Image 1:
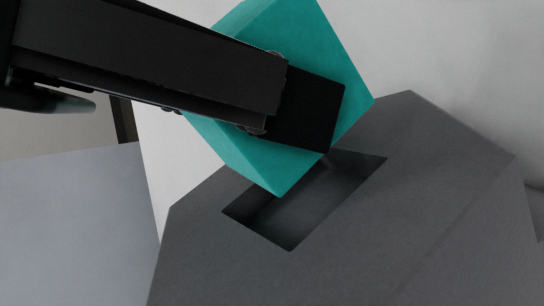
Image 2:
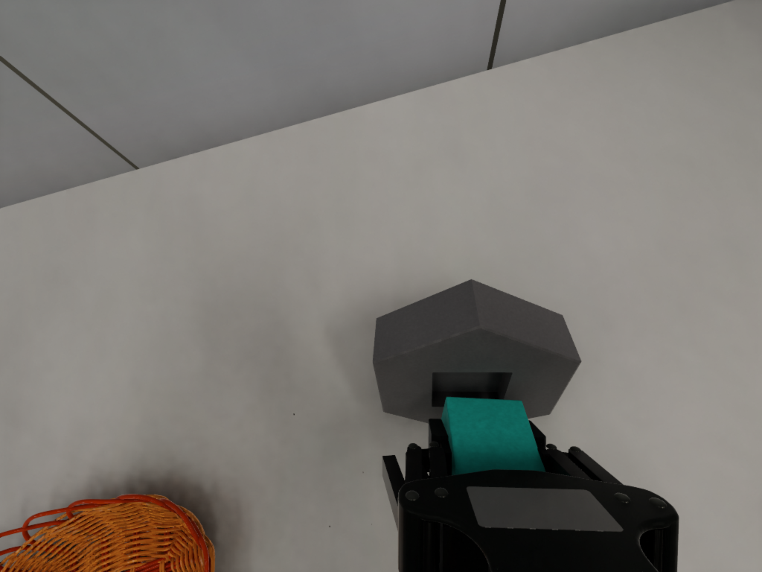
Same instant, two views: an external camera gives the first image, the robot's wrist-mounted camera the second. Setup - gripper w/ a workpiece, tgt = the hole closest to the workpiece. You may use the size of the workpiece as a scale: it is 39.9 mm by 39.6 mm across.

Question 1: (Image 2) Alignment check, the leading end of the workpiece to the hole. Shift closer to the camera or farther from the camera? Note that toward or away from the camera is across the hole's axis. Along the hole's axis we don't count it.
Closer
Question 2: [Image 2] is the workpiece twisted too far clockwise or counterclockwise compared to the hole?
clockwise
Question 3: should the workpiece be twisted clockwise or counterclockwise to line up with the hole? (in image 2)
counterclockwise
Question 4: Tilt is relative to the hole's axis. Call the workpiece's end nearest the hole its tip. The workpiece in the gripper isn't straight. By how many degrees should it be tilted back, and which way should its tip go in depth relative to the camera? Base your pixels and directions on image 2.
8°, tip toward the camera
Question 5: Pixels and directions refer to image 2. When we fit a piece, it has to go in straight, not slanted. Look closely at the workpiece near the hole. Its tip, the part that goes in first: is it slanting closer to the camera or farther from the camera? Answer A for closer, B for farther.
B
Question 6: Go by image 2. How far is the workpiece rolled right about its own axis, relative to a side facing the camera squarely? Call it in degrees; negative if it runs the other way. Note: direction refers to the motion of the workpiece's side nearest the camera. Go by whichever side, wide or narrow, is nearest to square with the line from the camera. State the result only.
17
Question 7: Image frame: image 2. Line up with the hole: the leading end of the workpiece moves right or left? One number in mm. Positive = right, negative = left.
-2.3
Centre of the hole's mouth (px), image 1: (298, 186)
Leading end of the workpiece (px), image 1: (294, 137)
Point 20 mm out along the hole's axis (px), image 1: (270, 134)
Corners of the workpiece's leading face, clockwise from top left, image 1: (228, 167), (304, 94), (377, 101), (280, 199)
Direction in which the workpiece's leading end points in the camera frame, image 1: [0.56, 0.71, 0.43]
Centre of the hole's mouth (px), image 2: (468, 391)
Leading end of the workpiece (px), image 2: (476, 419)
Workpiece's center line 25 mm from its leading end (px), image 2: (485, 464)
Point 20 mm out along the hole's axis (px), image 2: (473, 426)
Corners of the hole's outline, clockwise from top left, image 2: (432, 372), (512, 372), (500, 407), (431, 406)
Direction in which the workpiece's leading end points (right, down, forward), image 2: [0.04, -0.60, 0.80]
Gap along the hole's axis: 12.3 mm
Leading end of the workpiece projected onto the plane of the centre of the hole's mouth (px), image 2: (473, 398)
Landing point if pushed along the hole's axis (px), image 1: (310, 168)
